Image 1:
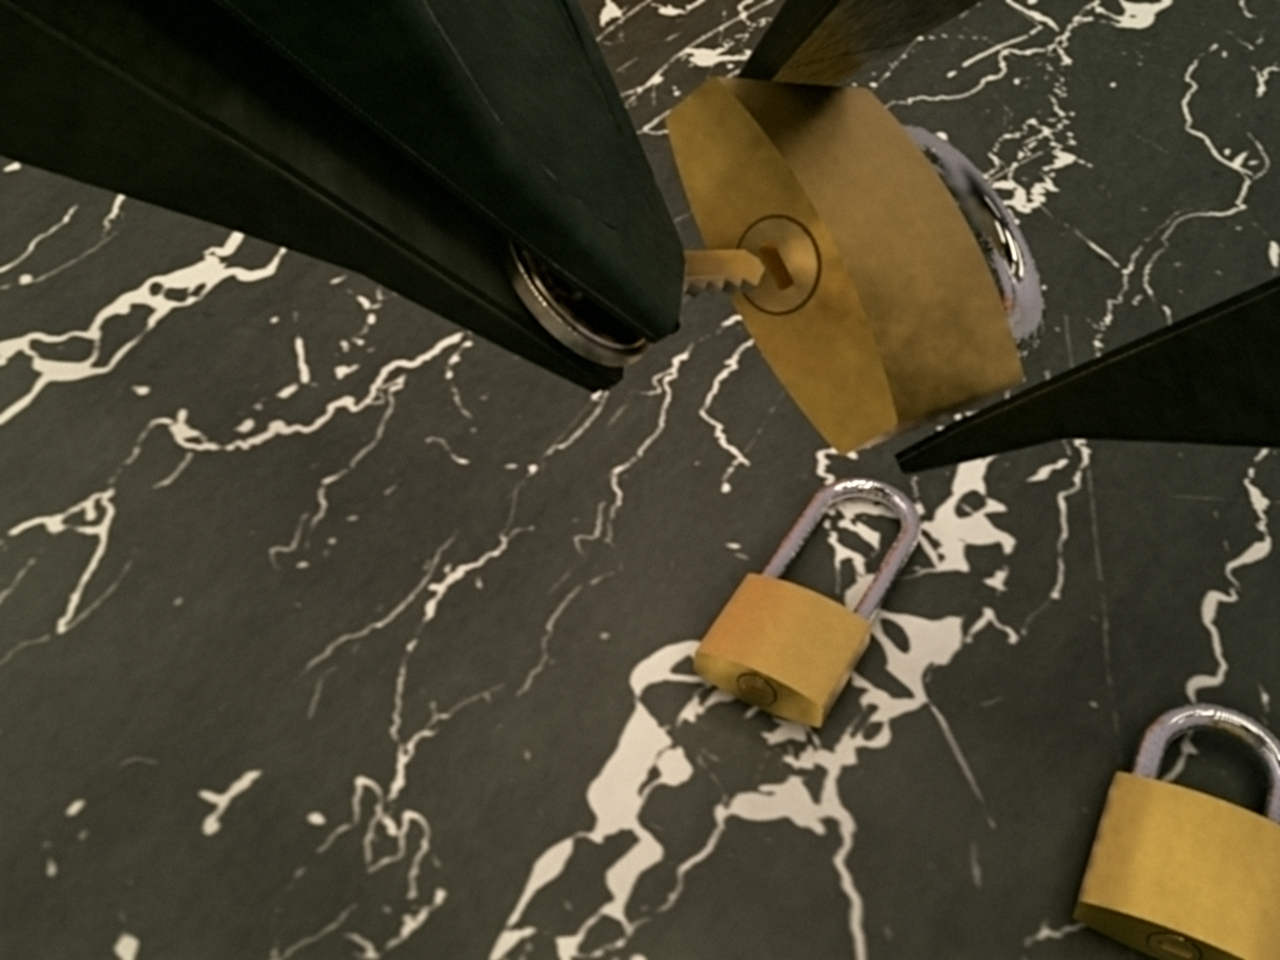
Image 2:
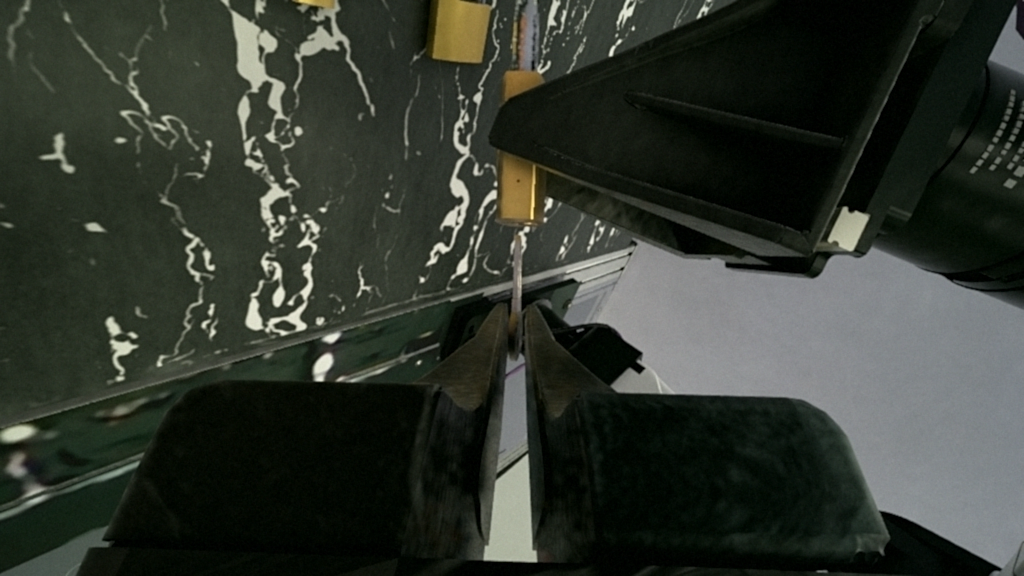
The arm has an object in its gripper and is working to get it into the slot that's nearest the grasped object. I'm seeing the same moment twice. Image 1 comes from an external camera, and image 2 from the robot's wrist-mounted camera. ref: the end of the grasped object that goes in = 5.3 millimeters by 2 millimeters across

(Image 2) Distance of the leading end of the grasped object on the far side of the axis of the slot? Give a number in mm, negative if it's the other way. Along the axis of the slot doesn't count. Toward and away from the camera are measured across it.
-0.3
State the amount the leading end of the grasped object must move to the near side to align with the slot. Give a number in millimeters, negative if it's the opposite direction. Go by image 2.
-0.3
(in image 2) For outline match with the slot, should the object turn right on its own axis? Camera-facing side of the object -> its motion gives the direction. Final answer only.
yes
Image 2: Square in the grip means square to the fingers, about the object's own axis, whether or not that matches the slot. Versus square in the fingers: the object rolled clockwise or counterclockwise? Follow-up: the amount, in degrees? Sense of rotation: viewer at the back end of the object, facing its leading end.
counterclockwise, 10°
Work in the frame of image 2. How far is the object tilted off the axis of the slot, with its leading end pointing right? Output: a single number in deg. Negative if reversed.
-1
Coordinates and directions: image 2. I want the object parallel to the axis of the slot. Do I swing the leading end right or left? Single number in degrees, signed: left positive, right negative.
-1
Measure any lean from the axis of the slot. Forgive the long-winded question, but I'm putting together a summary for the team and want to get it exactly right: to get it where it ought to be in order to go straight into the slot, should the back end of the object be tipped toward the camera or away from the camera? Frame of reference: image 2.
Away
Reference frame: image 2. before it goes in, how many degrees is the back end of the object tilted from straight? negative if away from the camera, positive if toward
+2°
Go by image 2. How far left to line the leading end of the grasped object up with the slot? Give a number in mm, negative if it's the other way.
-0.5
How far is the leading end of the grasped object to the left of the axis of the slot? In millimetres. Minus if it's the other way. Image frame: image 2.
0.5
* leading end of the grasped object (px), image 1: [756, 266]
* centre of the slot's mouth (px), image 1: [776, 265]
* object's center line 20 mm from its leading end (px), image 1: [655, 272]
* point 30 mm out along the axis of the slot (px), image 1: [625, 286]
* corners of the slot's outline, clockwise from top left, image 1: [756, 247], [771, 237], [795, 283], [781, 293]
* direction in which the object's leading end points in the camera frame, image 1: [0.60, -0.15, 0.79]
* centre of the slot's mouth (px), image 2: [520, 224]
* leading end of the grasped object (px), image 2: [518, 235]
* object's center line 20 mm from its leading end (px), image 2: [516, 295]
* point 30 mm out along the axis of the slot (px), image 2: [516, 314]
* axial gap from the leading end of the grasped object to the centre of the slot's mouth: 3.6 mm
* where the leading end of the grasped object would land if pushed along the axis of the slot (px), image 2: [518, 224]
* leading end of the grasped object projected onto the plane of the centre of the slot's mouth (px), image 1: [771, 264]
